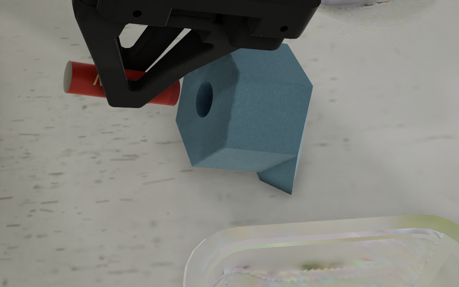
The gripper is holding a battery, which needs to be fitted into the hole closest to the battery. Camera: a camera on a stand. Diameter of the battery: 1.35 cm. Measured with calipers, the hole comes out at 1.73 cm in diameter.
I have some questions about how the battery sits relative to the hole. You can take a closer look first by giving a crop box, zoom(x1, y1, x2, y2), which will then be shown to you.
zoom(70, 50, 250, 230)
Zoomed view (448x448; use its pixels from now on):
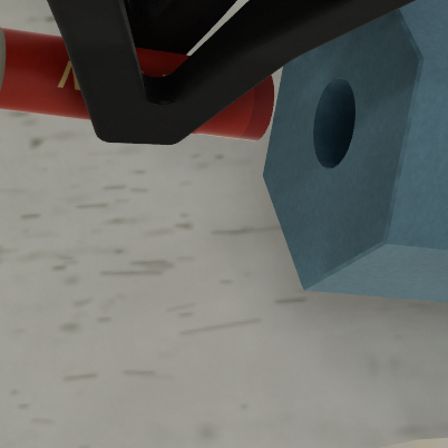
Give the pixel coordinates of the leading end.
[264, 104]
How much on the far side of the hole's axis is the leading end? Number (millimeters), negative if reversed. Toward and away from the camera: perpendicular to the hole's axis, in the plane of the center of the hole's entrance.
-4
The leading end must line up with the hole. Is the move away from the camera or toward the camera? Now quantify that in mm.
Away, 4 mm
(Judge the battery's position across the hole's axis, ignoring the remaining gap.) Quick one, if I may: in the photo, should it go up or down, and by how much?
Down, 1 mm
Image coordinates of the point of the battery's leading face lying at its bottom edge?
[259, 141]
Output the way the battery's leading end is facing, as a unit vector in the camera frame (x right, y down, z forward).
[0.87, 0.09, 0.49]
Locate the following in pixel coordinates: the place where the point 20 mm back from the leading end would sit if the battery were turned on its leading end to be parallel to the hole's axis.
[160, 89]
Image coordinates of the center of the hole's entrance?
[333, 123]
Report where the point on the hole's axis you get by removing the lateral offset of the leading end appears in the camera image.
[254, 111]
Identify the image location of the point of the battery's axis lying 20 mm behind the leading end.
[160, 90]
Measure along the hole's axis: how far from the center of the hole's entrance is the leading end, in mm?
16 mm
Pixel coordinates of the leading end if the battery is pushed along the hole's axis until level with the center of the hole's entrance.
[344, 116]
